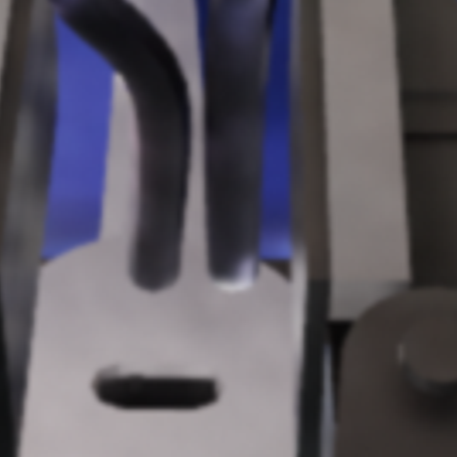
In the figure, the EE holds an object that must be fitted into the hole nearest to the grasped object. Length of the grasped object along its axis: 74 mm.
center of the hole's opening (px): (157, 386)
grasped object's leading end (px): (192, 280)
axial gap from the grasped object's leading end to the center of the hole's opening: 18.8 mm
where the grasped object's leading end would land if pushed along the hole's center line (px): (186, 381)
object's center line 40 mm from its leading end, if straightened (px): (208, 12)
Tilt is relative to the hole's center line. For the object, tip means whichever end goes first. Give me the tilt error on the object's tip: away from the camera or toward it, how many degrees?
Away from the camera, 2°
